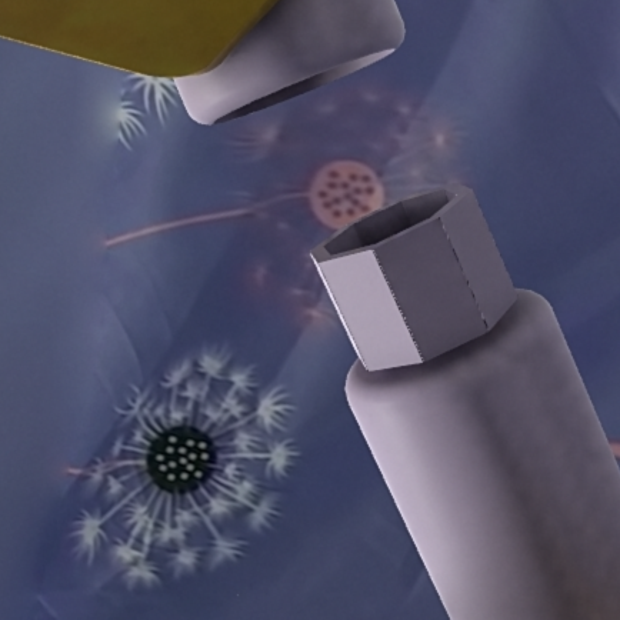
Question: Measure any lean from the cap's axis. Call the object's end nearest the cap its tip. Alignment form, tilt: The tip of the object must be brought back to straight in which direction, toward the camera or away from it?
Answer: The tip must be brought back 7° away from the camera.

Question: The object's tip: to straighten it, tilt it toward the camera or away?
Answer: Away, by 7°.

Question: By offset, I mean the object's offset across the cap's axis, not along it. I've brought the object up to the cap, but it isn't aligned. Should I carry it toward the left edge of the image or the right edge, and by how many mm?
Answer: The left edge, 2 mm

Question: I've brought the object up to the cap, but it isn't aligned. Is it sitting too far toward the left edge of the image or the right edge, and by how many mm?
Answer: The right edge, 2 mm

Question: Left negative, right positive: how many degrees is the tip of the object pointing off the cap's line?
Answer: -2°
